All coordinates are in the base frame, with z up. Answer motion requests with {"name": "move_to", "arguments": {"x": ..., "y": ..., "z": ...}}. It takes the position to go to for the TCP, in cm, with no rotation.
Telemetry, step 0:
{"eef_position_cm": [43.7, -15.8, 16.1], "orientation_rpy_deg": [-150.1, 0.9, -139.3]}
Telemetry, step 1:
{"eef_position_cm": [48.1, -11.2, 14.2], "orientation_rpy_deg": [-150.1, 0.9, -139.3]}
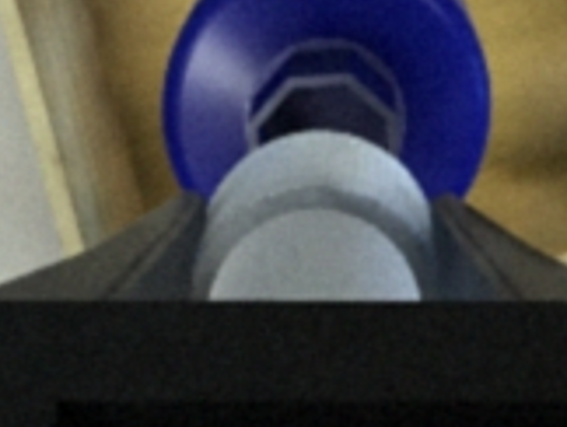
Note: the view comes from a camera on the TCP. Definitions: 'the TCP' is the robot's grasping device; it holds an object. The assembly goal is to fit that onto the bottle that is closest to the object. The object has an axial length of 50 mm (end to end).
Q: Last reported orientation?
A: [-150.1, 0.9, -139.3]
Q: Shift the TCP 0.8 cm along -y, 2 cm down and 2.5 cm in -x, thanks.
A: {"name": "move_to", "arguments": {"x": 45.6, "y": -12.0, "z": 12.2}}
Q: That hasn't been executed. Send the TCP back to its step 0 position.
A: {"name": "move_to", "arguments": {"x": 43.7, "y": -15.8, "z": 16.1}}
